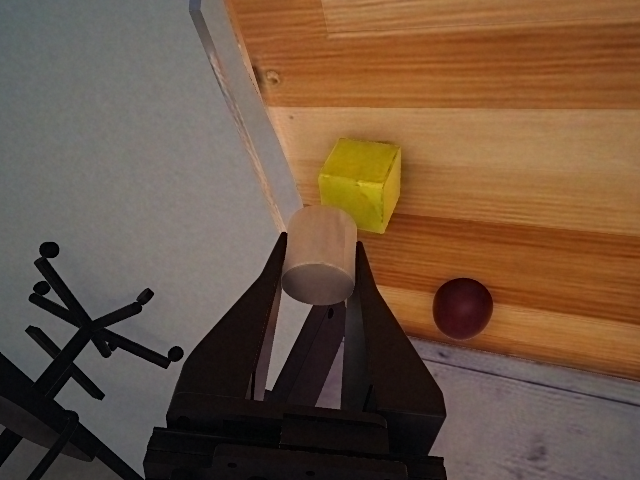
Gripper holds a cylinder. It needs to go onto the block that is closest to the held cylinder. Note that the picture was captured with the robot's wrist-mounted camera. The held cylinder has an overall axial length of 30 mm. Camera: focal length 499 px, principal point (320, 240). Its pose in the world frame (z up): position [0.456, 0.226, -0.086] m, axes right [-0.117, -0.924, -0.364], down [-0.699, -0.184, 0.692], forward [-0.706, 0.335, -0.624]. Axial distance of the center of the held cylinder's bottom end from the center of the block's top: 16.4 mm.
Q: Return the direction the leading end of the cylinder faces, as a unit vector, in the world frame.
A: [0.07, 0.29, -0.95]
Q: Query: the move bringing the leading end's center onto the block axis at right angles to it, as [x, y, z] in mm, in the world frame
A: [-1.0, -6.8, 0.0]
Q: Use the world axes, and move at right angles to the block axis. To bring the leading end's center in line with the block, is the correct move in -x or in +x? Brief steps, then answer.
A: Move right ≈ 6.6 mm, along [-0.42, -0.91, 0.00]
Move away from the camera ≈ -1.9 mm, along [-0.91, 0.42, 0.00]
x: 6.6 × -0.42 + -1.9 × -0.91 = -1.0 mm
=> -x
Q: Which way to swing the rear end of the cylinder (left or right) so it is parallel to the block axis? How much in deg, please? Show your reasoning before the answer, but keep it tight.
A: Leading end at (322, 227)
20 mm back along its center line: (319, 265)
If it were straight, that would be at (304, 261)
The difference has a component of 15.1 px right
At about 2.54 px/mm, that's 15.1 / 2.54 = 5.9 mm
Its rear end leans asin(5.9 / 20) = 17° that way, so its leading end points left
=> Left, 17°
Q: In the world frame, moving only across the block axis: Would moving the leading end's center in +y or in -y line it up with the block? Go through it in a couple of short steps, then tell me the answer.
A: Move right ≈ 6.6 mm, along [-0.42, -0.91, 0.00]
Move away from the camera ≈ -1.9 mm, along [-0.91, 0.42, 0.00]
y: 6.6 × -0.91 + -1.9 × 0.42 = -6.8 mm
=> -y
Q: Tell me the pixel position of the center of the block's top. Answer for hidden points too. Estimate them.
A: (350, 206)
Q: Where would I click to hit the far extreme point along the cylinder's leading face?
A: (312, 247)
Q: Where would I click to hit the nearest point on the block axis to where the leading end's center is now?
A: (337, 232)
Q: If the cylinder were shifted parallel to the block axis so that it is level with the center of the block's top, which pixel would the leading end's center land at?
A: (335, 202)
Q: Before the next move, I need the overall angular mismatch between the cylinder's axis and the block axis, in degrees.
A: 18°
